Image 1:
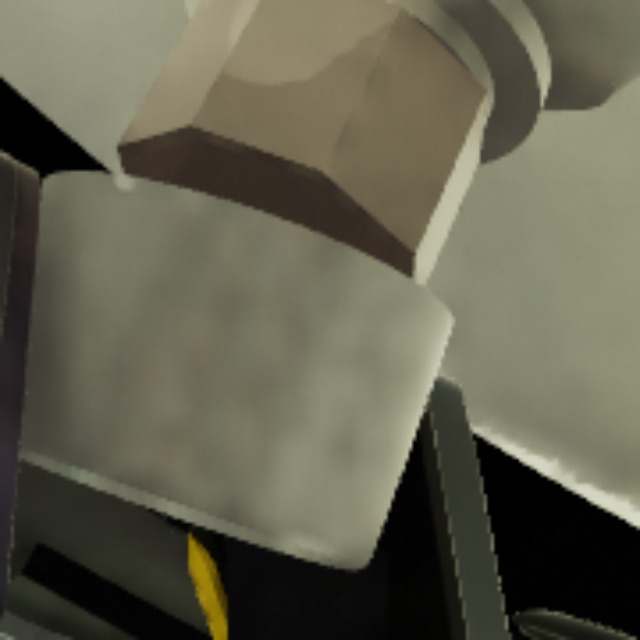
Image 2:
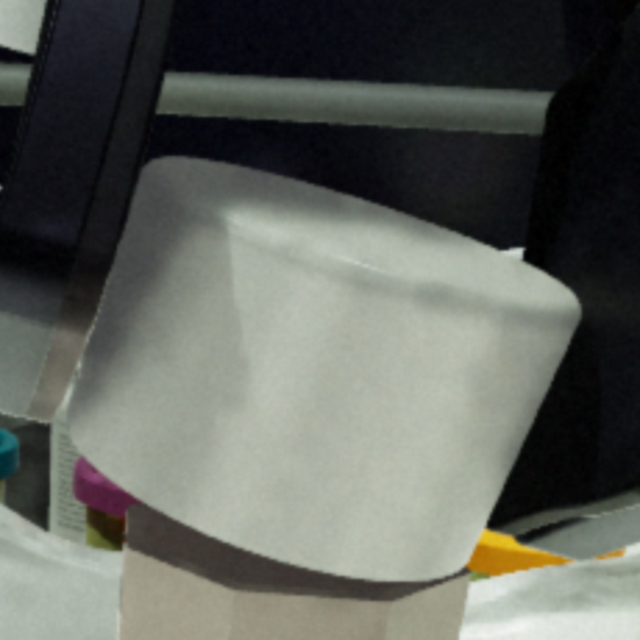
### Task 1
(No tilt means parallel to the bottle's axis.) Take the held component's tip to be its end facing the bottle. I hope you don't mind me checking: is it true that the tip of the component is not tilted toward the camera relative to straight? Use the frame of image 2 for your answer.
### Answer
Yes
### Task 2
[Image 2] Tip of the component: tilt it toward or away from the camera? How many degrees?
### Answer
Toward, 5°
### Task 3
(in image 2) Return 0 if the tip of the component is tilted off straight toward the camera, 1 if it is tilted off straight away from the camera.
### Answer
1
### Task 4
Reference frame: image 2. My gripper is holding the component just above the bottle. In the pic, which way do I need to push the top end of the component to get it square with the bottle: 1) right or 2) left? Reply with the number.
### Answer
2
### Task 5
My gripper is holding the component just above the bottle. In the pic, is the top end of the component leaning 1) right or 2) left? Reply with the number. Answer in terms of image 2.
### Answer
1
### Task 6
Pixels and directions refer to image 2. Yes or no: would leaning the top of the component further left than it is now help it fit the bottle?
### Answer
yes
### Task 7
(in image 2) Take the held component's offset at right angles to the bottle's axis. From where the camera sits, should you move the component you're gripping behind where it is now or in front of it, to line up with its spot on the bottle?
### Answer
In front
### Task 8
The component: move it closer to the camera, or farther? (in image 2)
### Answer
Closer
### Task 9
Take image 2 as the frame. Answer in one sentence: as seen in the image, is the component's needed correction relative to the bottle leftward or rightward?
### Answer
Its needed correction is rightward.
